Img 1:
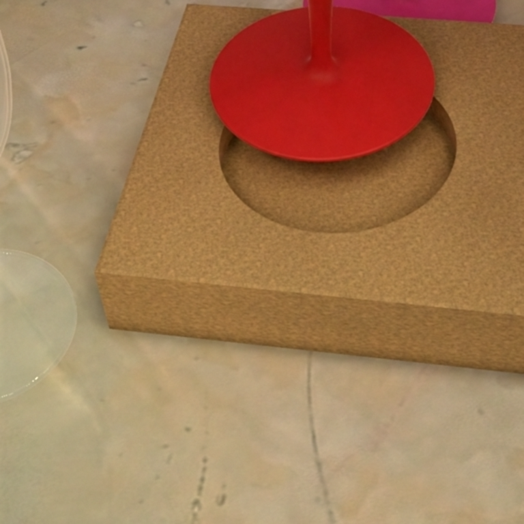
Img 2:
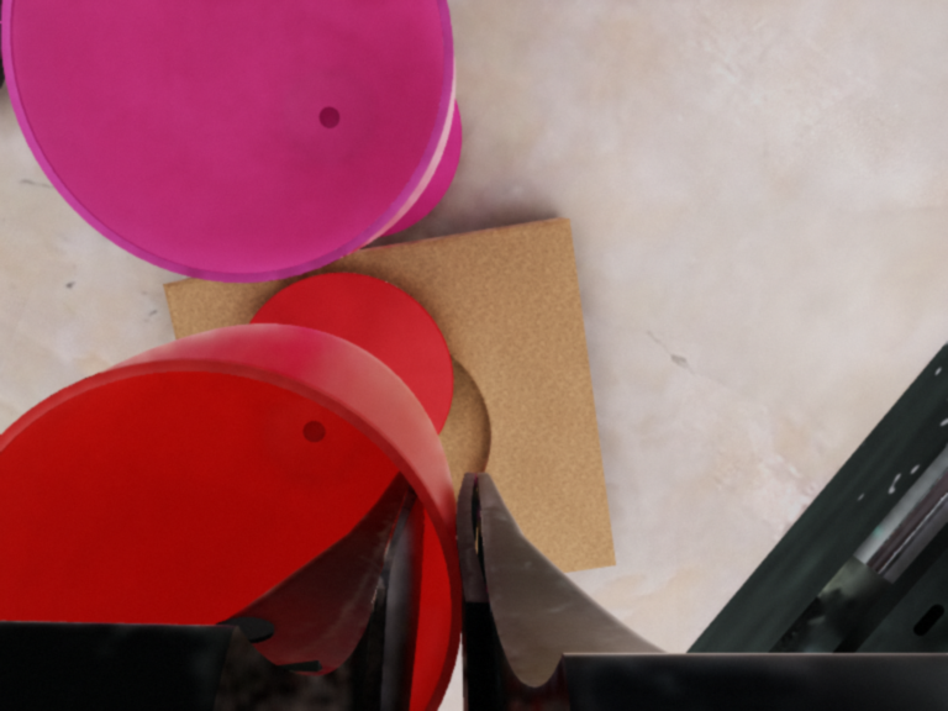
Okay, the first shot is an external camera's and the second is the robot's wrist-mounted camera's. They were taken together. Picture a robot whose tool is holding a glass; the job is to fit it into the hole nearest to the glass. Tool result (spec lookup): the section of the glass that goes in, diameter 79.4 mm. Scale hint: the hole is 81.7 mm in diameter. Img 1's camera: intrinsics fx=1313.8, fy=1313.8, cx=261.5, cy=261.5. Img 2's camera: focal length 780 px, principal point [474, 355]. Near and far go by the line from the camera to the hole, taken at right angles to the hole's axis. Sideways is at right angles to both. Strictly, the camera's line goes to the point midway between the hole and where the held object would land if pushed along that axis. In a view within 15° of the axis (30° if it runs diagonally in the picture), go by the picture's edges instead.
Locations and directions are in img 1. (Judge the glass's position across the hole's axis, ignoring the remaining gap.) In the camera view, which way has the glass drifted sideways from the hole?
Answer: To the left

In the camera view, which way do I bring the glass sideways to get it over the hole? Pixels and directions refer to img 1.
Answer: To the right

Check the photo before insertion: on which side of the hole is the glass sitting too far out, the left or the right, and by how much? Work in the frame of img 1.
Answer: The left, 4 mm

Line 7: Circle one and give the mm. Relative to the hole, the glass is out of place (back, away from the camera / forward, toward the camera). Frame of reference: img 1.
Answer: Back, away from the camera, 26 mm

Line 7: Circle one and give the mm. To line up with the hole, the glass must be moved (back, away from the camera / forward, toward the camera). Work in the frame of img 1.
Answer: Forward, toward the camera, 26 mm
